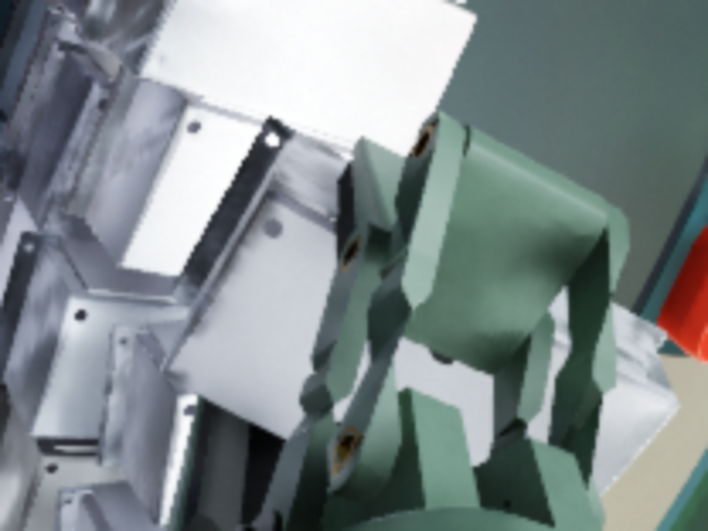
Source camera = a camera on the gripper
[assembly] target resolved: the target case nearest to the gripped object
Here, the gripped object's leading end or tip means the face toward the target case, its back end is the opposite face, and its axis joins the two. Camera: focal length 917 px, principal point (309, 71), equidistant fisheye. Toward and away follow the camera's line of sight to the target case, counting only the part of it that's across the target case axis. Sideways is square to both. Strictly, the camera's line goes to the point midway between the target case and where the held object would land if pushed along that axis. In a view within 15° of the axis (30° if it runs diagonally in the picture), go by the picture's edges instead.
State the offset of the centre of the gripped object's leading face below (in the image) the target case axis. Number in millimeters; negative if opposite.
-2.7
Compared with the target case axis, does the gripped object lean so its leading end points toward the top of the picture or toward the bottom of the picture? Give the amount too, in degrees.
up, 22 degrees
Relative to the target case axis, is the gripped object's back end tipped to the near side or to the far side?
near side
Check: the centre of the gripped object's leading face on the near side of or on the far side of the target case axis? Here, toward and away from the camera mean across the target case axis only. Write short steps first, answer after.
Leading end at (420, 319), target case at (295, 222)
Gap along the axis ≈ 68.4 mm
Pushed straight on, it lands at (282, 199)
Its miss has a component of 25.4 px to the near side
Scale that way ≈ 2.58 px/mm
Offset = 25.4 / 2.58 = 9.8 mm
So: near side
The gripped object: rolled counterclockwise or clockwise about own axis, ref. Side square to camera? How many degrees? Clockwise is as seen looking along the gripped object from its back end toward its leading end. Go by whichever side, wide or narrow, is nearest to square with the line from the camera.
clockwise, 31 degrees
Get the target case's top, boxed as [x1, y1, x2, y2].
[123, 108, 440, 303]
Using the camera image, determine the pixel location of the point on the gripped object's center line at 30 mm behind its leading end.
(418, 390)
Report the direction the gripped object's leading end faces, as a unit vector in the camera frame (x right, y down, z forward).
[0.12, -0.25, 0.96]
